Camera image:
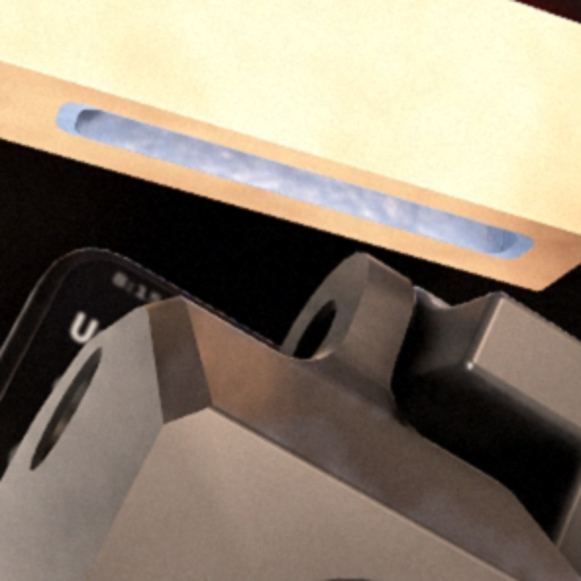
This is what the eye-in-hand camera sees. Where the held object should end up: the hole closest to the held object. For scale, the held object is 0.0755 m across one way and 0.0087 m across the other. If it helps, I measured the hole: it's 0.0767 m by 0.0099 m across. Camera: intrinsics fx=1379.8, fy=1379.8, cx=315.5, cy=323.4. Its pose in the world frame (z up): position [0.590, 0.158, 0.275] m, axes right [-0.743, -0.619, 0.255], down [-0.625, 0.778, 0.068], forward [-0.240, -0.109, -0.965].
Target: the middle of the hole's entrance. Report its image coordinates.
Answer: (303, 185)
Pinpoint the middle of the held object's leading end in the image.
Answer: (275, 353)
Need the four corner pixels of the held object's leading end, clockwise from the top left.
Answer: (100, 236), (459, 445), (433, 459), (83, 257)
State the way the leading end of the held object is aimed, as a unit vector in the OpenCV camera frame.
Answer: [0.31, -0.80, 0.52]
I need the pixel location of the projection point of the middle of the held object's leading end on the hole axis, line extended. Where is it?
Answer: (276, 353)
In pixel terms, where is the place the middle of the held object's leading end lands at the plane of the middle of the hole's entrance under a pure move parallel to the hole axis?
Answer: (303, 186)
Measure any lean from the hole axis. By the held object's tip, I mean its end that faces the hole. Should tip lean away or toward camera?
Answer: toward
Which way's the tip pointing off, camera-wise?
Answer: Away from the camera.
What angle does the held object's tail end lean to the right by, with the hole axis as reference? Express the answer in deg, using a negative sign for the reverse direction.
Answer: -11.3
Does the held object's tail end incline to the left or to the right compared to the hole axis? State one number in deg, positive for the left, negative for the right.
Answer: 11.3
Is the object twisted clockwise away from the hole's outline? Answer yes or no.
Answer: Yes
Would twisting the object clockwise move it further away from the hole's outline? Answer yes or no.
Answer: Yes
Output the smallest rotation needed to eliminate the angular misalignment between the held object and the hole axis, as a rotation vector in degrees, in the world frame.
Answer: [-4, -7, 12]
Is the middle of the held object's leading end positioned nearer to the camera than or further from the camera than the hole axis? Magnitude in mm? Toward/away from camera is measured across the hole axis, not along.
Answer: further, 0.2 mm
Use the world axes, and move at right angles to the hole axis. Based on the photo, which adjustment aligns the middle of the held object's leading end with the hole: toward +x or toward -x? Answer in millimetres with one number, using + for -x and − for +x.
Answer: -0.1
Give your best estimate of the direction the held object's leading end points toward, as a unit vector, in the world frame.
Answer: [0.14, -0.87, -0.47]
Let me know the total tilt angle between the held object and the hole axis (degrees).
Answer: 15.0°
